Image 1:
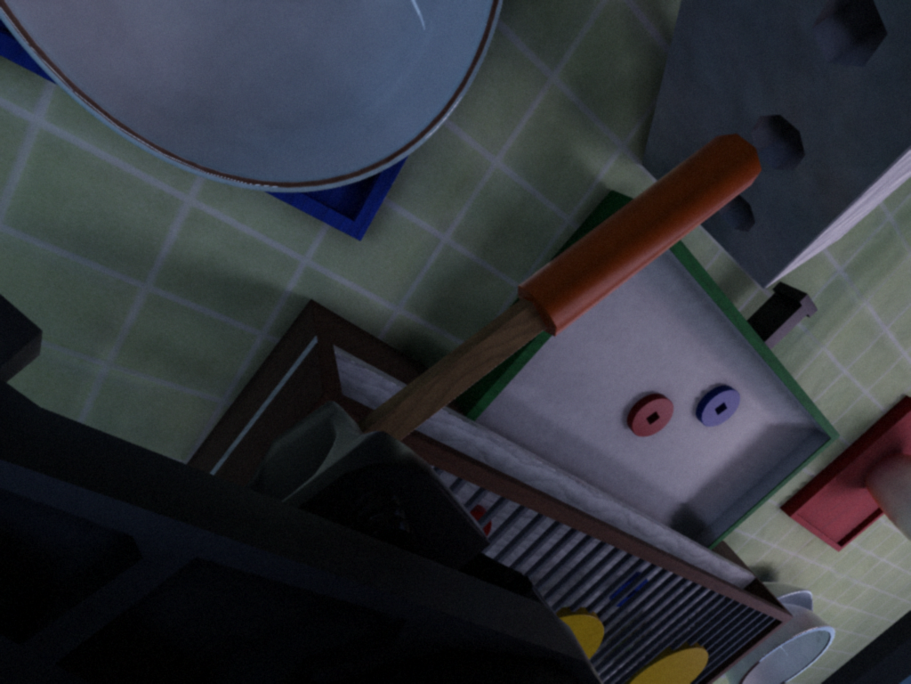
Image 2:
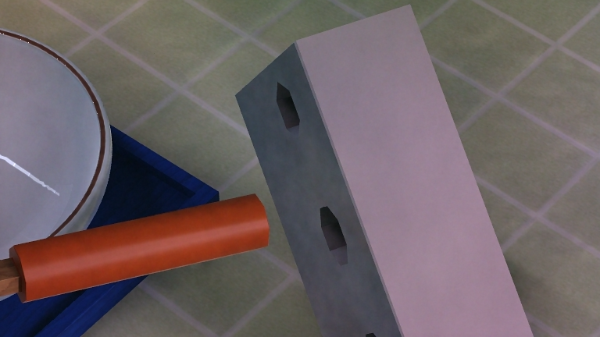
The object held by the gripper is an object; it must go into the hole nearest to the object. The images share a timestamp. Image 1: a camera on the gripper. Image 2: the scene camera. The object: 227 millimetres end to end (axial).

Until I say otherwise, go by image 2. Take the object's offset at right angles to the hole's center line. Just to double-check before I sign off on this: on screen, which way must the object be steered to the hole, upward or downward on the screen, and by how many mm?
Downward, 11.6 mm
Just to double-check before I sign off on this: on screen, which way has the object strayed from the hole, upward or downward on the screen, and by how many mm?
Upward, 11.6 mm
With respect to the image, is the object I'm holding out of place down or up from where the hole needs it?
up
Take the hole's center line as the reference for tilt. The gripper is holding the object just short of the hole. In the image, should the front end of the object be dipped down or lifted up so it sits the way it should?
up
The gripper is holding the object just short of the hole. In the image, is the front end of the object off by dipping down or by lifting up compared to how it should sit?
down
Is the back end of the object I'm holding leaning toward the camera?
Yes.
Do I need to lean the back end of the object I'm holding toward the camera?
No.
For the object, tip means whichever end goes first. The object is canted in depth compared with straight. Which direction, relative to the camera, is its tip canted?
Away from the camera
